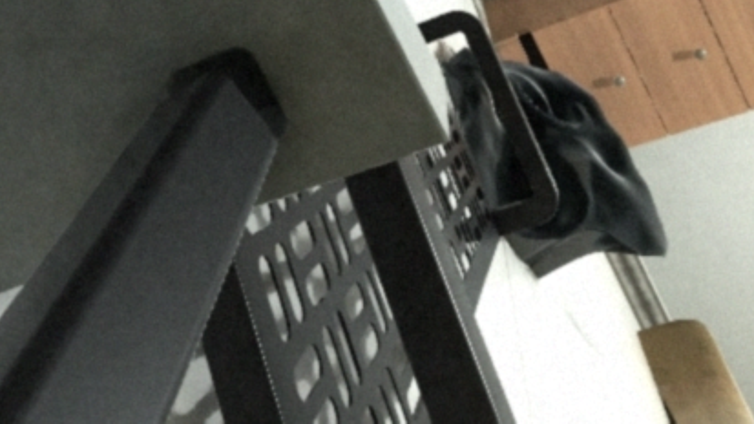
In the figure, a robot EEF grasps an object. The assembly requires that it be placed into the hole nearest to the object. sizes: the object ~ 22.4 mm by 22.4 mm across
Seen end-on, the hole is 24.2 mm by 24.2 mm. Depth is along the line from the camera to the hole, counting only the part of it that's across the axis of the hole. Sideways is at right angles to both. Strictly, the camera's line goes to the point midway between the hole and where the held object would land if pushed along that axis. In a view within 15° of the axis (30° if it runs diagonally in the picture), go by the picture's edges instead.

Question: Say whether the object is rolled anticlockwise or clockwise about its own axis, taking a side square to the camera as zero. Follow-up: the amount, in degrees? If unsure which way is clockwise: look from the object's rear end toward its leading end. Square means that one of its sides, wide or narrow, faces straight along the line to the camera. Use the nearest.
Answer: 24° clockwise

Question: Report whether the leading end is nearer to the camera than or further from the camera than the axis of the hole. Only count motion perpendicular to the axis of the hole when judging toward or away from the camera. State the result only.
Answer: nearer

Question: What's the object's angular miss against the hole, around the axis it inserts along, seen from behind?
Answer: 11 degrees counterclockwise

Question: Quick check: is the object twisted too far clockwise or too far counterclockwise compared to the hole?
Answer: counterclockwise

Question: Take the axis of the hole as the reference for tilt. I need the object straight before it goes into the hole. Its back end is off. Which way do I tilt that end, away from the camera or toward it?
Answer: Toward the camera.

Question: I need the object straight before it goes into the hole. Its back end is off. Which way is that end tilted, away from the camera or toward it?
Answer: Away from the camera.

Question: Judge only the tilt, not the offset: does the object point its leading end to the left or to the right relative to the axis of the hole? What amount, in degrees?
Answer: 1° right

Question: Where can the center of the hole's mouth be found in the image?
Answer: (225, 104)

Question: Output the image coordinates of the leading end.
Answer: (214, 127)

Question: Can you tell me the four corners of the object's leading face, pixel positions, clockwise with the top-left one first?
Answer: (146, 110), (219, 63), (285, 145), (209, 188)

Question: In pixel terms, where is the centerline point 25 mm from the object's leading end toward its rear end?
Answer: (170, 205)

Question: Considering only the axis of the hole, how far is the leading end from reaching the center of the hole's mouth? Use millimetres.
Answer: 13.2 mm

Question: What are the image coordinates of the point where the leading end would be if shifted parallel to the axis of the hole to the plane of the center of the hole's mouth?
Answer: (229, 98)
